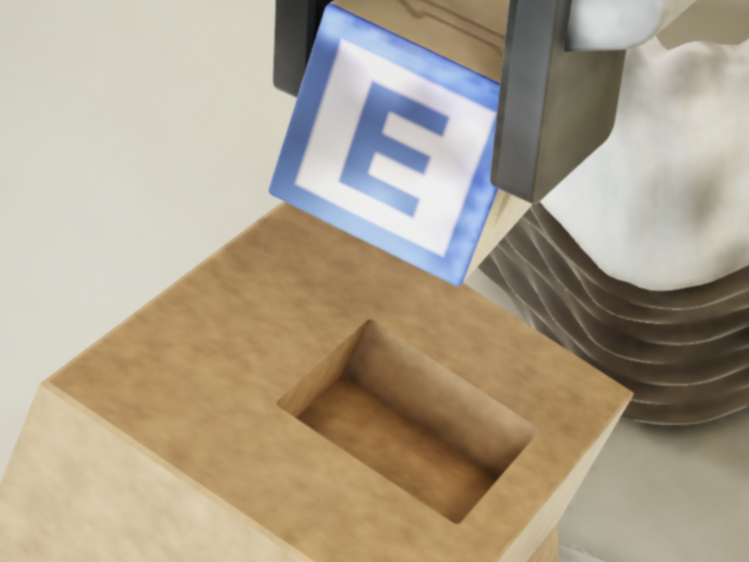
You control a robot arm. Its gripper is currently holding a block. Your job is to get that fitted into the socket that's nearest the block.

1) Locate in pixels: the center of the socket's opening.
x=411, y=417
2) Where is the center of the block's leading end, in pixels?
x=402, y=201
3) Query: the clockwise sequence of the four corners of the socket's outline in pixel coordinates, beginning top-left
x=274, y=403, x=369, y=317, x=540, y=429, x=457, y=525
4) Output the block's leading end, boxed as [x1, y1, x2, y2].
[265, 119, 531, 290]
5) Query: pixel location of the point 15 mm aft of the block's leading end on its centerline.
x=434, y=111
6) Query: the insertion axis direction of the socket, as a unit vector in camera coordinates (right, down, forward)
[-0.38, 0.74, 0.55]
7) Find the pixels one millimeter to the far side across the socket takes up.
4.0
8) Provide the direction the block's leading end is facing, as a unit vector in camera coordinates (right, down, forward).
[-0.29, 0.79, 0.53]
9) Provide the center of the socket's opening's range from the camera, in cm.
33.8 cm
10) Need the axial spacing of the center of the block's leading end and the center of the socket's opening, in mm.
29
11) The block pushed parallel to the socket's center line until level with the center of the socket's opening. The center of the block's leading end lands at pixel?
x=328, y=354
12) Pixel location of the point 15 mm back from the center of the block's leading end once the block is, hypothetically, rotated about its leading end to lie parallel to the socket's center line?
x=443, y=116
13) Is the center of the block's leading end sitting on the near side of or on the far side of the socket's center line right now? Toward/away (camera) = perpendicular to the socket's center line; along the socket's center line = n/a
far side
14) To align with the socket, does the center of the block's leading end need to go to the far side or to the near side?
near side
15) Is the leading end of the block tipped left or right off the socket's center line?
right
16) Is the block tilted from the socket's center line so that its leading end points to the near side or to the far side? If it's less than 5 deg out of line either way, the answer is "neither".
neither
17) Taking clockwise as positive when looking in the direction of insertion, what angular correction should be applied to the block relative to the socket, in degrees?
3°
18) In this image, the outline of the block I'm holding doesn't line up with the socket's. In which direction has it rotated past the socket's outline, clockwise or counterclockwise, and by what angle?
Counterclockwise, 3°.
